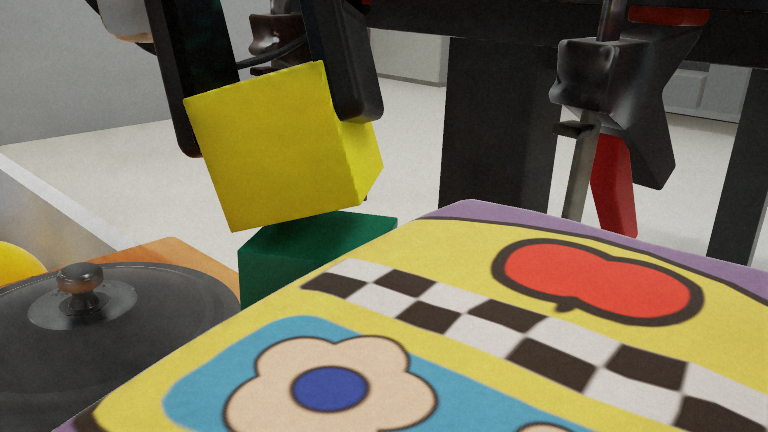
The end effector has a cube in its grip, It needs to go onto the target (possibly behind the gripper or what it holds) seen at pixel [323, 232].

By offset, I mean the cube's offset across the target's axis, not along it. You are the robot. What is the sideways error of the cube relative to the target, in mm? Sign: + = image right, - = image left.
-2.3 mm
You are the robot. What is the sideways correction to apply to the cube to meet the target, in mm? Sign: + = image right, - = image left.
+2.3 mm
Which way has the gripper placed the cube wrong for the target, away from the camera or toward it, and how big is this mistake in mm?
Away from the camera, 1.1 mm.
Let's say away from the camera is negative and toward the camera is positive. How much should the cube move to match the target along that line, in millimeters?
+1.1 mm
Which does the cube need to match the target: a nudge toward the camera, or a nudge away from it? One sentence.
It needs a nudge toward the camera.
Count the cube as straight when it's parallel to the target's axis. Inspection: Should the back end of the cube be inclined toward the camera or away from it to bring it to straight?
The back end should be inclined 6.0° toward the camera.
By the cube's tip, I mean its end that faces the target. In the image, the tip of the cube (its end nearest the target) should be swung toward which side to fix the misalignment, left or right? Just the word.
left
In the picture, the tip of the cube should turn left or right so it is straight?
left
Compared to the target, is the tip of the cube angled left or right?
Right.
